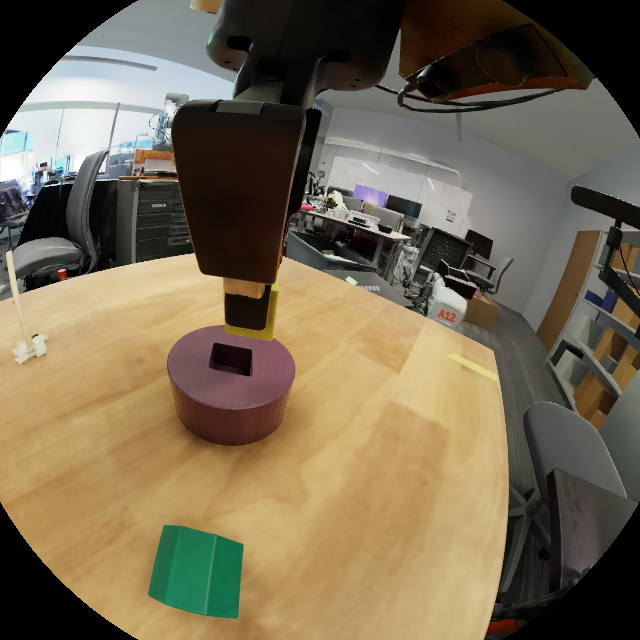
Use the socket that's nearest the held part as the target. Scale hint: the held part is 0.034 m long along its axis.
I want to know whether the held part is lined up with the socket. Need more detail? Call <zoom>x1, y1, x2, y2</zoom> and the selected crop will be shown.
<zoom>180, 270, 320, 410</zoom>
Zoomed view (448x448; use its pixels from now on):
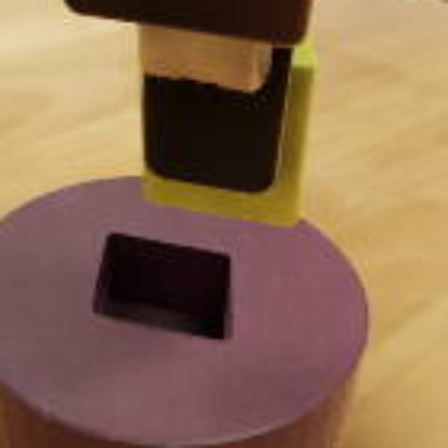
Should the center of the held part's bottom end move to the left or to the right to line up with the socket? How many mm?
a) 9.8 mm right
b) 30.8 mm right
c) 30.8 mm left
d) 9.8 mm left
d
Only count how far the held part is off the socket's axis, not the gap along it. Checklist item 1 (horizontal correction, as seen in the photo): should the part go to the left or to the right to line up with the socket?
Left
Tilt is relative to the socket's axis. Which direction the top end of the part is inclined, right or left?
It is inclined to the left.
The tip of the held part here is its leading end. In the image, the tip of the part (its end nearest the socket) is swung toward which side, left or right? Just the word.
right
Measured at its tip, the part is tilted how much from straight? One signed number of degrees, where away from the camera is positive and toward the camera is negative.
+10°
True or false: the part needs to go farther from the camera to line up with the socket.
True
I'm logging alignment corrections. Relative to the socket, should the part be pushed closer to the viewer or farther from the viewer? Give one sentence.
It should be pushed farther from the viewer.
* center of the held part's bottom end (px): (222, 166)
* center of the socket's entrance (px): (164, 283)
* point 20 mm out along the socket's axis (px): (169, 207)
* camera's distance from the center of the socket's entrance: 18.2 cm
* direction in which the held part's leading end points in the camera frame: [-0.21, 0.77, 0.61]
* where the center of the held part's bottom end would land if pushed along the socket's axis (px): (208, 306)
